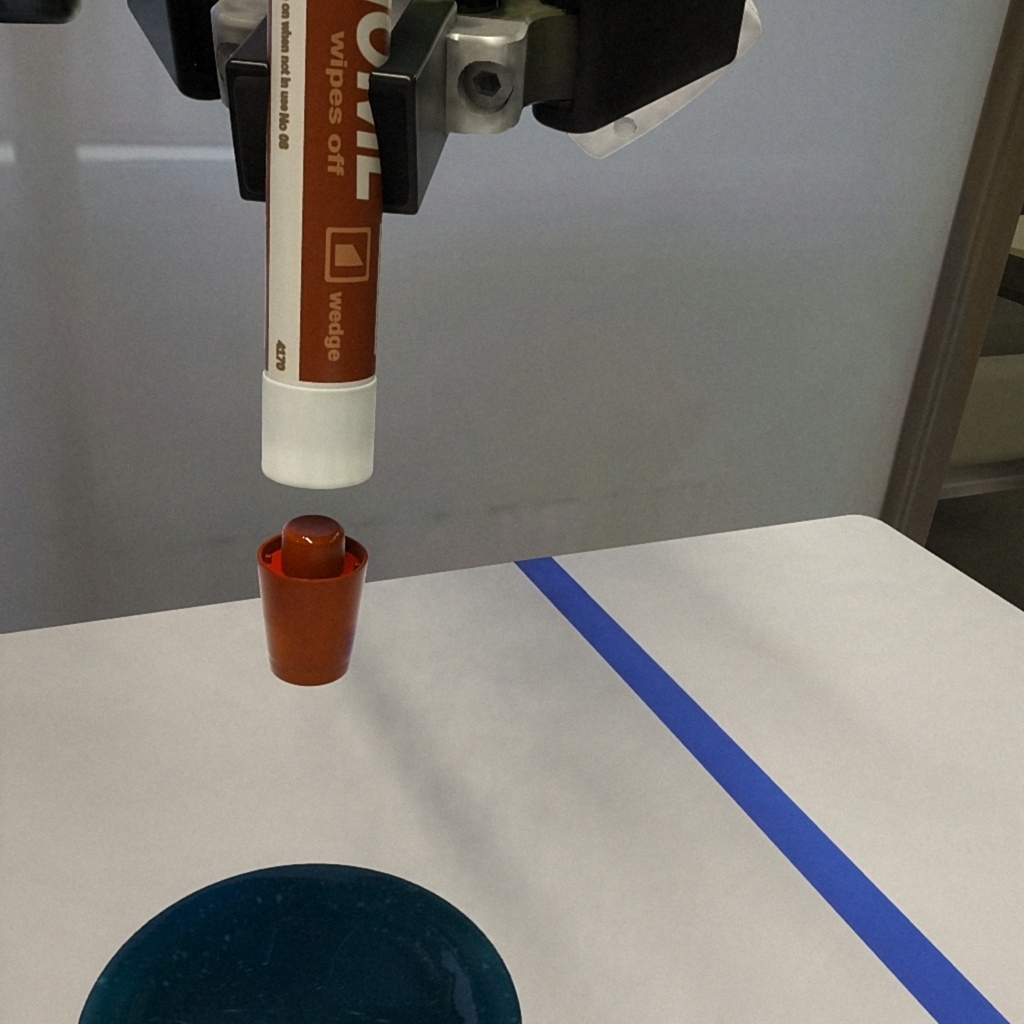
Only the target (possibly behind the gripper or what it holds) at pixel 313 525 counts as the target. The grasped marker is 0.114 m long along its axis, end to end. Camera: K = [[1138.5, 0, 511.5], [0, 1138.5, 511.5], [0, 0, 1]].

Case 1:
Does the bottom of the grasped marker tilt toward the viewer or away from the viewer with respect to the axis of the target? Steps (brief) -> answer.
If it were straight, the grasped marker would be seen about 66° from end-on
It's seen about 70° from end-on
Its top leans 70 - 66 = 4° away from the viewer, so its bottom points toward the viewer
So: Toward
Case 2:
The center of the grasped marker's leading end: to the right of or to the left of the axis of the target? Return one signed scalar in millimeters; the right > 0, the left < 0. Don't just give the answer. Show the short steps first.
Bottom at (317, 470), target at (313, 525)
Gap along the axis ≈ 10.2 mm
Pushed straight on, it lands at (316, 525)
Its miss has a component of 2.3 px to the right
Scale that way ≈ 5.97 px/mm
Offset = 2.3 / 5.97 = 0.4 mm
So: 0.4
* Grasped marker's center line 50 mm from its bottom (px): (326, 157)
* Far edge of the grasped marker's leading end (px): (318, 453)
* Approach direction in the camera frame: [-0.10, 0.90, 0.43]
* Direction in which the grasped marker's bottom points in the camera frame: [-0.09, 0.93, 0.36]
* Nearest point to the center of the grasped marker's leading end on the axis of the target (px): (315, 470)
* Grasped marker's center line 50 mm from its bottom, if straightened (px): (326, 161)
